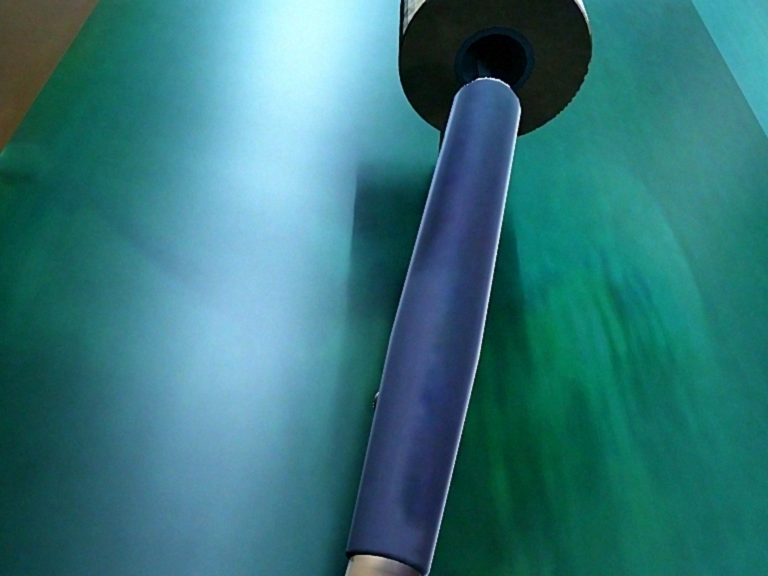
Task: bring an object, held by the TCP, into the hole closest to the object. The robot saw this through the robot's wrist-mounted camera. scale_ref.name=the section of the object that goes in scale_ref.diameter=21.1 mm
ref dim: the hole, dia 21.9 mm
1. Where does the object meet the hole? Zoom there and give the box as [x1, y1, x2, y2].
[310, 0, 650, 340]
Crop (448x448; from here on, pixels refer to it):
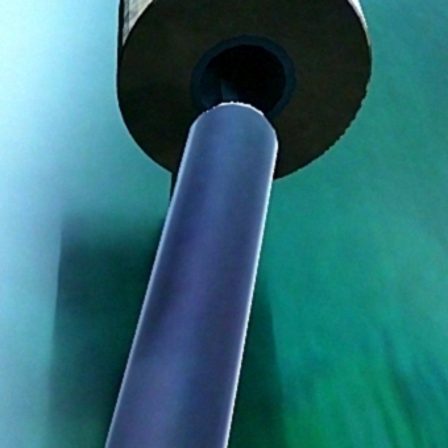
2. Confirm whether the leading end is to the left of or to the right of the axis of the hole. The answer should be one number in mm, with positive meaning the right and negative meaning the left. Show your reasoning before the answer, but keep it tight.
Leading end at x=234, y=133, hole at x=242, y=85
Gap along the axis ≈ 21.6 mm
Pushed straight in, it lands at x=228, y=85
Its miss has a component of 13.6 px to the left
Scale that way ≈ 3.97 px/mm
Offset = 13.6 / 3.97 = 3.4 mm
Answer: -3.4
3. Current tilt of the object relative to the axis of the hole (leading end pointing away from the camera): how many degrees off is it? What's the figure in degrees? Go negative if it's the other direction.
-1
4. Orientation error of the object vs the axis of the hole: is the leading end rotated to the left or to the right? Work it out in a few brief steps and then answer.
Leading end at x=234, y=133
50 mm back along its center line: x=202, y=279
If it were straight, that would be at x=251, y=273
The difference has a component of 49.6 px to the left
At about 4.89 px/mm, that's 49.6 / 4.89 = 10.1 mm
Its tail end leans asin(10.1 / 50) = 12° that way, so its leading end points to the right
Answer: right
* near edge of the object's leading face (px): x=229, y=99
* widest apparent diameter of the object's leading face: 78 px
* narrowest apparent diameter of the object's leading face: 64 px
